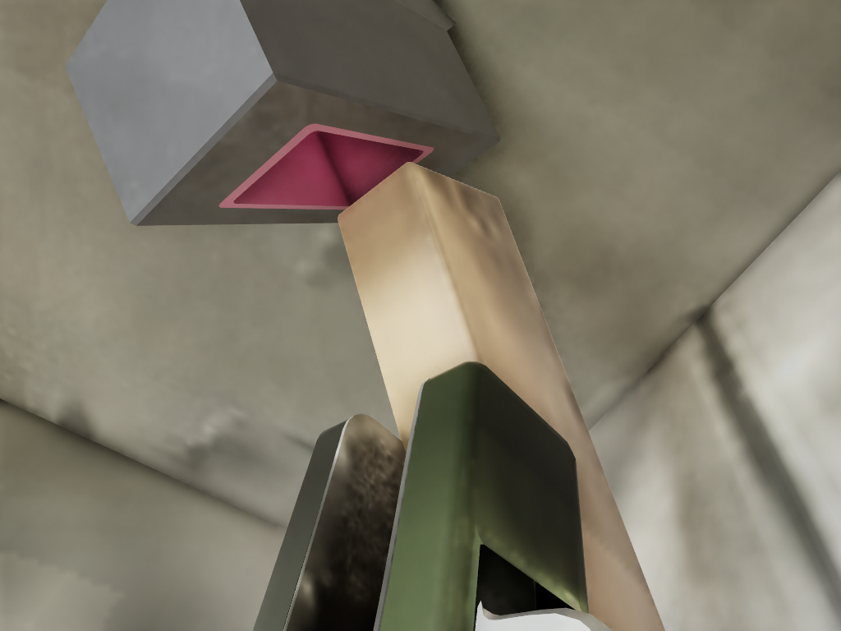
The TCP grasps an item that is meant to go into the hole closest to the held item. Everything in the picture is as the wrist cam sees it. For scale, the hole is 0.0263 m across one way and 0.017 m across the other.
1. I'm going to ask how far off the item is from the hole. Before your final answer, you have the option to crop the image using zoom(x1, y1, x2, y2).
zoom(40, 30, 550, 540)
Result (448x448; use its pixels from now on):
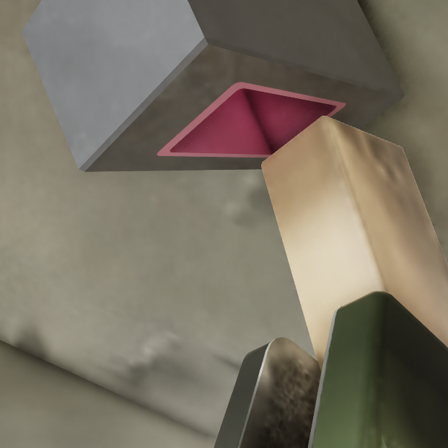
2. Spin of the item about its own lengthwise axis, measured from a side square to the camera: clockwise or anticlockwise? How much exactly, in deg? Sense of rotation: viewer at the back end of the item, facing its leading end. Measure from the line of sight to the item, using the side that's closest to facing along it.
30° anticlockwise
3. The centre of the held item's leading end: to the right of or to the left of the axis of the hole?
right
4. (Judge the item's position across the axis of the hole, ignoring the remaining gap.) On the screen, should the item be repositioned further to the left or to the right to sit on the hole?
It should be repositioned further to the left.
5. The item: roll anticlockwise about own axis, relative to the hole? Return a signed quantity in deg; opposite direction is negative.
1
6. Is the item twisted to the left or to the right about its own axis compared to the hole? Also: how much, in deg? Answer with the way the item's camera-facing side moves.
1° left
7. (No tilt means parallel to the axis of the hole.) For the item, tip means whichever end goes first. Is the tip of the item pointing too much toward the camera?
No
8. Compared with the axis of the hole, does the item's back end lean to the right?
no
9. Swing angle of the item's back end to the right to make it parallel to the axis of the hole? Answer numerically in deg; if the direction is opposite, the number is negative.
6
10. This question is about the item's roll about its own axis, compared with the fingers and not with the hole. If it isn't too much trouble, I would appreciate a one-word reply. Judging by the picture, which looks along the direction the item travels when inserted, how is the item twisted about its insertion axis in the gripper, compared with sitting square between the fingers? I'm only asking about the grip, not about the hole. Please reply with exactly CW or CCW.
CCW
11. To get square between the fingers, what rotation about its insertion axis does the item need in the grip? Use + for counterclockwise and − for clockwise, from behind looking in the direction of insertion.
-2°
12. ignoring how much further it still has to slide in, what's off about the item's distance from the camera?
it's too far
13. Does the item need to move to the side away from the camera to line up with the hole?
No
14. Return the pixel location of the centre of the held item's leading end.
(334, 153)
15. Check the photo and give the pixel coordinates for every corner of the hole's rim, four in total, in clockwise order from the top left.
(167, 152), (239, 87), (338, 106), (274, 154)
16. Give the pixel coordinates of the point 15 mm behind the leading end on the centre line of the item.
(361, 227)
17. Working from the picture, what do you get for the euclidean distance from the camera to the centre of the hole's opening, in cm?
8.6 cm
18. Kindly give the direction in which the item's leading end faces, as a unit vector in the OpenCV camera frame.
[-0.31, -0.91, 0.29]
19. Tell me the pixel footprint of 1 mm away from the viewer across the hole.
2.4
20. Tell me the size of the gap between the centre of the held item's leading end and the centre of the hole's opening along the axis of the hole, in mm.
6.7
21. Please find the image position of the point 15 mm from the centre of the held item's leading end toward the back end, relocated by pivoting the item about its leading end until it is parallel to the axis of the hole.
(370, 227)
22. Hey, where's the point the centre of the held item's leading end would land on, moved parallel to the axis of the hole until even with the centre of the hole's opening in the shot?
(319, 121)
